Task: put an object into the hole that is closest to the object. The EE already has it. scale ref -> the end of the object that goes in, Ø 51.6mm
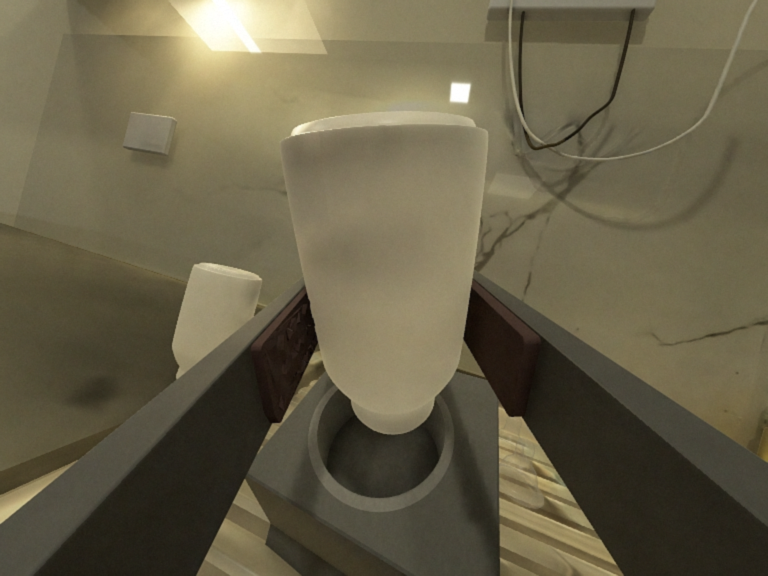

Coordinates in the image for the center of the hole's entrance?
(381, 420)
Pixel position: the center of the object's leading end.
(392, 395)
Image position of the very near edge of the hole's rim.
(381, 498)
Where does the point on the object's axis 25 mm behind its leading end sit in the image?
(390, 352)
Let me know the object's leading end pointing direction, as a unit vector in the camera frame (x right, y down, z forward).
[0.04, 0.89, 0.45]
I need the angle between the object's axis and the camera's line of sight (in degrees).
39°
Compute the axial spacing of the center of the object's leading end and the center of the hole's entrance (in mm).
6.5 mm
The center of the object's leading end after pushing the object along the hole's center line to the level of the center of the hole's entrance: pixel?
(392, 404)
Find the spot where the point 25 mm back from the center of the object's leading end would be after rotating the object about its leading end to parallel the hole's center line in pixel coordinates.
(391, 353)
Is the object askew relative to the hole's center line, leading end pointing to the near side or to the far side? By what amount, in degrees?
near side, 1°
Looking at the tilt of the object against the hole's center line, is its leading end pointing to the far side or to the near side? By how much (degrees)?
near side, 1°
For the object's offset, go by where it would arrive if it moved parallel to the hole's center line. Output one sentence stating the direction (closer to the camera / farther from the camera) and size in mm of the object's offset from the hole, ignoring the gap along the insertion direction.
The object is 7.2 mm farther from the camera.
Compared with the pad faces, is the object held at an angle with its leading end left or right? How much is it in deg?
right, 1°
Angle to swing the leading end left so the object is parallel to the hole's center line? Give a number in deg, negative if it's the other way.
+1
